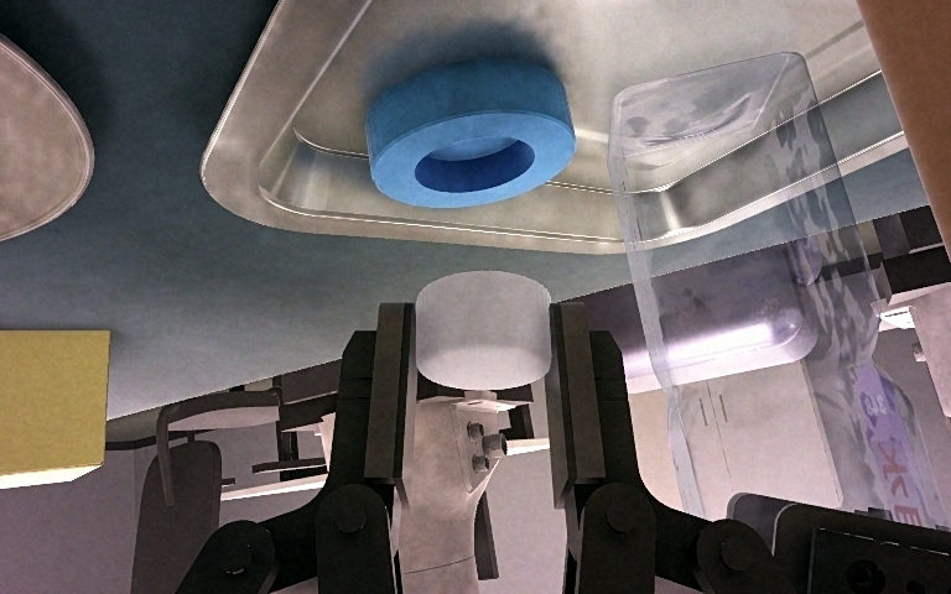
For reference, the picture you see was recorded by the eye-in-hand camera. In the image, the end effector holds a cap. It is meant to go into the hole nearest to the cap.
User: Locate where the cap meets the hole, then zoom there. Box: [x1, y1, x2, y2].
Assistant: [270, 0, 730, 460]
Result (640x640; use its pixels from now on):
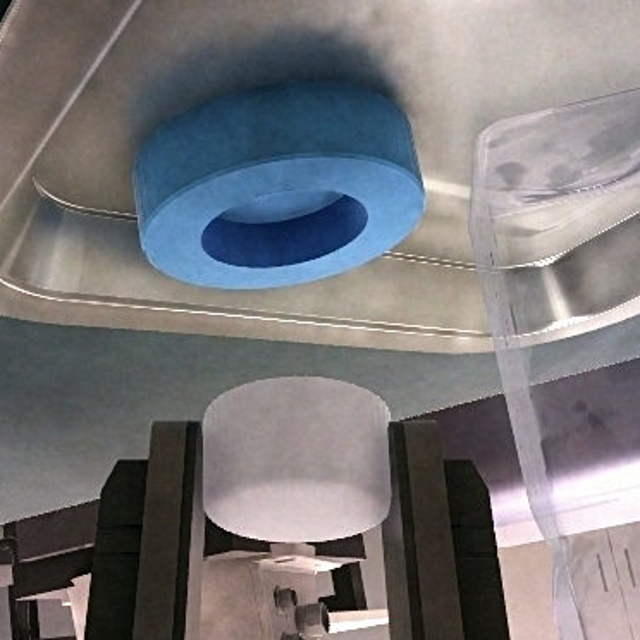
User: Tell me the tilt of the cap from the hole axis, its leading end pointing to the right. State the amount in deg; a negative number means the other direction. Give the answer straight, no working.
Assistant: 8
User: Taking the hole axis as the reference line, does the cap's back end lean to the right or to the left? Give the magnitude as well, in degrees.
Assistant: 8° left
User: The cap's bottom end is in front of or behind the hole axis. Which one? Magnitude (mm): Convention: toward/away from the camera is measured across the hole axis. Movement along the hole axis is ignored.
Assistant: 12 mm in front
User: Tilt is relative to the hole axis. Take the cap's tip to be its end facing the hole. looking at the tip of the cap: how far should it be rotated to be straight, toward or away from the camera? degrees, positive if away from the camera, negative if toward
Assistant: -12°
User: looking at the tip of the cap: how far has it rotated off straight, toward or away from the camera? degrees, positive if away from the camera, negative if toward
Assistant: +12°
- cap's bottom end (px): (297, 419)
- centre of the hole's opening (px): (284, 231)
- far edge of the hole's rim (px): (289, 265)
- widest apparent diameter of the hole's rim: 170 px
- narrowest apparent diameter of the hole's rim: 73 px
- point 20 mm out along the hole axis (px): (302, 336)
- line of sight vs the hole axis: 65°
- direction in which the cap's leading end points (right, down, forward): [-0.01, -0.90, 0.44]
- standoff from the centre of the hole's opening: 38 mm
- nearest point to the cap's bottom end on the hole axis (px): (318, 433)
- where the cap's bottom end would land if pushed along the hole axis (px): (261, 204)
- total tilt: 14°
